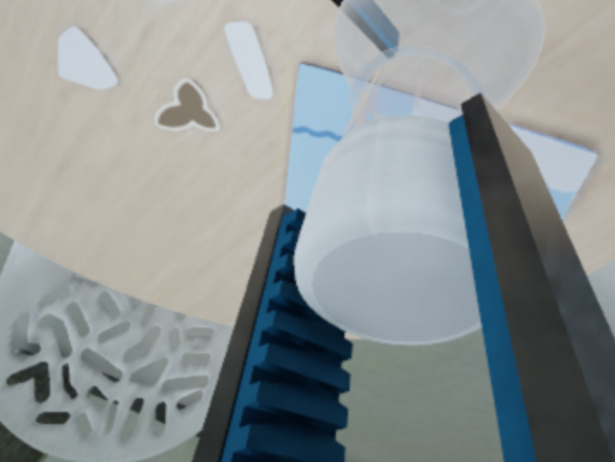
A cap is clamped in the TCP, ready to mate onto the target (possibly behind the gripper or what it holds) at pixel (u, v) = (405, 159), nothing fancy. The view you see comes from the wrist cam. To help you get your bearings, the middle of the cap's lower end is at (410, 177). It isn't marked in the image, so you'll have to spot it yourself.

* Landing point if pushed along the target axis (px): (413, 159)

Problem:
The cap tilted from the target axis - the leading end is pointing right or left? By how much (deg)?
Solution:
Left, 7 degrees

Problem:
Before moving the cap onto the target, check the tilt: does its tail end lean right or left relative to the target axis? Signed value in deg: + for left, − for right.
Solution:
-7
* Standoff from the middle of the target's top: 5.0 mm
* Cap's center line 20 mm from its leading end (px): (405, 280)

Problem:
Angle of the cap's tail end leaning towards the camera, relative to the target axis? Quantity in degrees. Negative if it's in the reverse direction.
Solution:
0
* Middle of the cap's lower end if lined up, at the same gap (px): (400, 177)

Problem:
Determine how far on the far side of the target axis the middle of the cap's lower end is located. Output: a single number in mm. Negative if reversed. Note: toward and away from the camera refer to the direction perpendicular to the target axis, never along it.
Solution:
-0.4
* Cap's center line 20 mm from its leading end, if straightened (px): (389, 277)
